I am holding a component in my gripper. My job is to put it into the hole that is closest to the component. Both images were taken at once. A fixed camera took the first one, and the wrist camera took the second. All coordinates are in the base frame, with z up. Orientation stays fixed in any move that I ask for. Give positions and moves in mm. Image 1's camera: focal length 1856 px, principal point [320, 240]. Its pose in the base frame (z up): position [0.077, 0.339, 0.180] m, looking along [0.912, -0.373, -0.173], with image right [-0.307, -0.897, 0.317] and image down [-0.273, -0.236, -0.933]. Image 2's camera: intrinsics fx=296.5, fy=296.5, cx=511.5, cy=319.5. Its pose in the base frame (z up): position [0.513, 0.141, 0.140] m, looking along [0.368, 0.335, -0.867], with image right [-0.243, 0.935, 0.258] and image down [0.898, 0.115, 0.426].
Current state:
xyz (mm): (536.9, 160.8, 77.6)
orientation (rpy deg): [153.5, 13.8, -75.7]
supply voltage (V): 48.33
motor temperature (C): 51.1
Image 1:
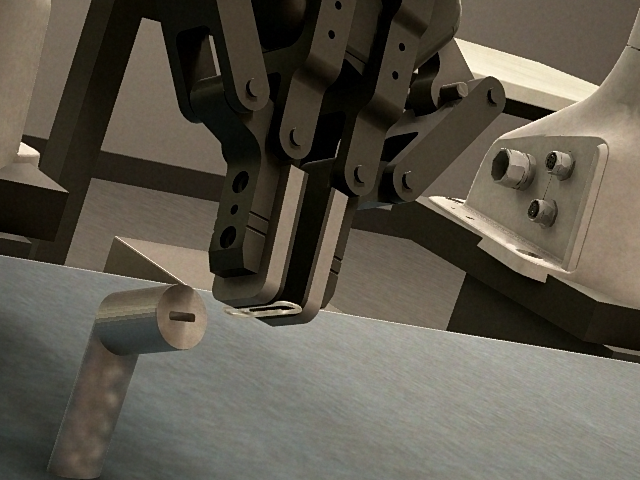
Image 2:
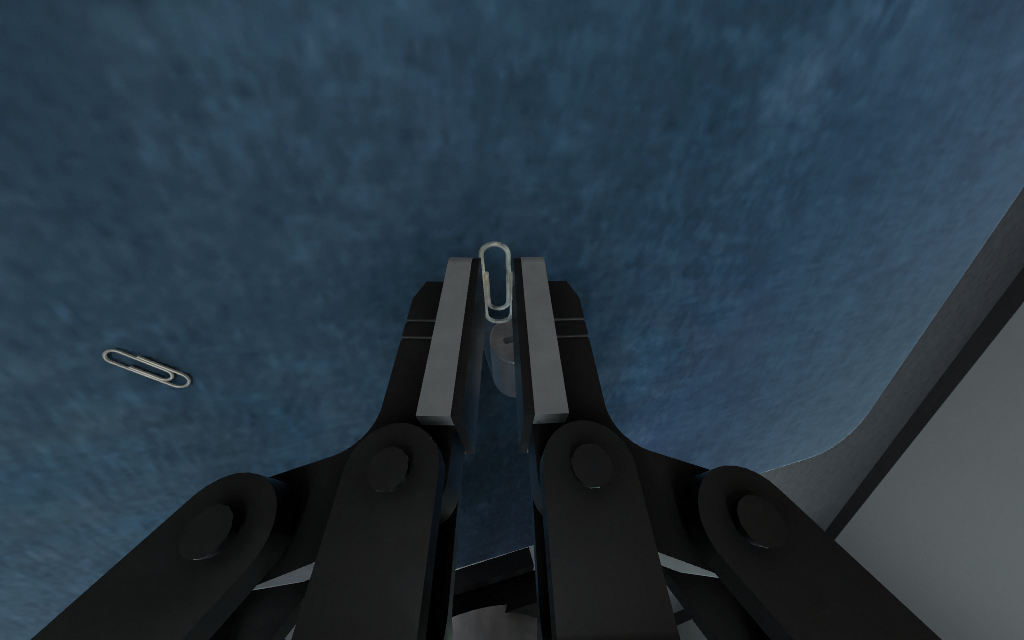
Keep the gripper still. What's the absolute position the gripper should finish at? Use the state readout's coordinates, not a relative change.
(536.9, 160.8, 77.6)
